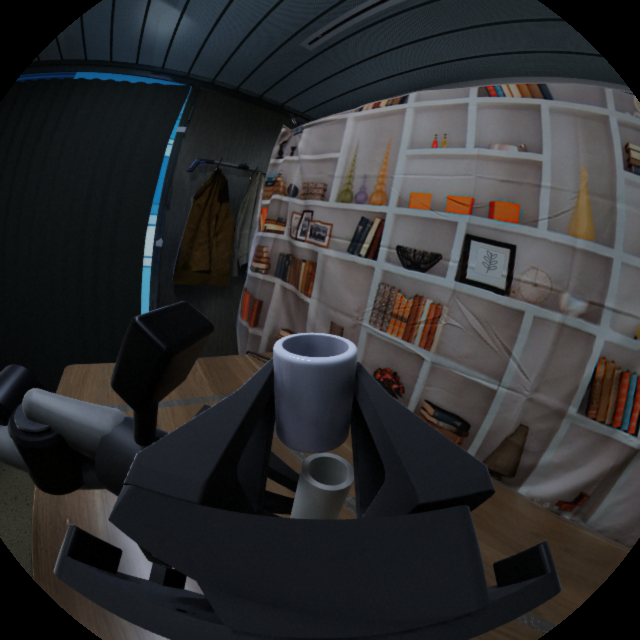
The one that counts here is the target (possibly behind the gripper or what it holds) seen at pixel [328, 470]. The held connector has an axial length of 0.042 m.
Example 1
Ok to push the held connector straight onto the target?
Not yet. Tilt the held connector's top 7.7° right, pivoting on its bottom. Shift the held connector 11.9 mm right and 5.3 mm toward the camera. Then slide it straight on.
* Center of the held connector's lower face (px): (312, 430)
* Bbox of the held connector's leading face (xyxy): [276, 410, 348, 454]
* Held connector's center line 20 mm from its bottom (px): (313, 393)
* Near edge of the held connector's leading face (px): (305, 453)
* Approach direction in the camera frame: [-0.18, 0.96, 0.24]
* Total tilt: 7.9°
